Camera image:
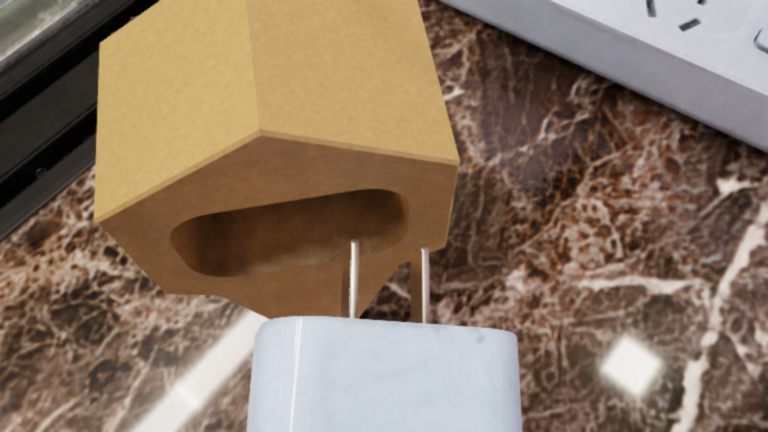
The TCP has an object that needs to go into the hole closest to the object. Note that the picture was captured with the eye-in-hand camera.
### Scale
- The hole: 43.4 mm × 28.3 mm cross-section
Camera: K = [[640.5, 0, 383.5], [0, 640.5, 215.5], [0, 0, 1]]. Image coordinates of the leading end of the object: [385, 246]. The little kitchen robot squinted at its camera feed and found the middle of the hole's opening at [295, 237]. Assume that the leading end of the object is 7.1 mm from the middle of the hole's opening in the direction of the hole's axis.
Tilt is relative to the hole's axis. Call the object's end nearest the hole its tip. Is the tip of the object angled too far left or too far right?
Too far right

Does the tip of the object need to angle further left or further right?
Further left

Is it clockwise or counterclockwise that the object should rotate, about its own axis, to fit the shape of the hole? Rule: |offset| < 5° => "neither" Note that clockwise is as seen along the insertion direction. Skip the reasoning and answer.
counterclockwise

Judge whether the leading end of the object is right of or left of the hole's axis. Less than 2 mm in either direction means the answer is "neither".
right

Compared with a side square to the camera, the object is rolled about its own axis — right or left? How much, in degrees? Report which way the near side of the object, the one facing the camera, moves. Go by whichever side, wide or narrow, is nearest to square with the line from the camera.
right, 16°

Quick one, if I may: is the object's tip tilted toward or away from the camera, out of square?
Toward

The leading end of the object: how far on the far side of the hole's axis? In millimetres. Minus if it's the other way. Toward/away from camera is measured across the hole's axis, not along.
-5
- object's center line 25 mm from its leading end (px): [383, 391]
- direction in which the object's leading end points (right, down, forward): [0.02, -0.94, 0.35]
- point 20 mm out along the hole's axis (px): [308, 339]
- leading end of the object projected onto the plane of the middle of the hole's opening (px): [379, 211]
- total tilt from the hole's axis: 12°
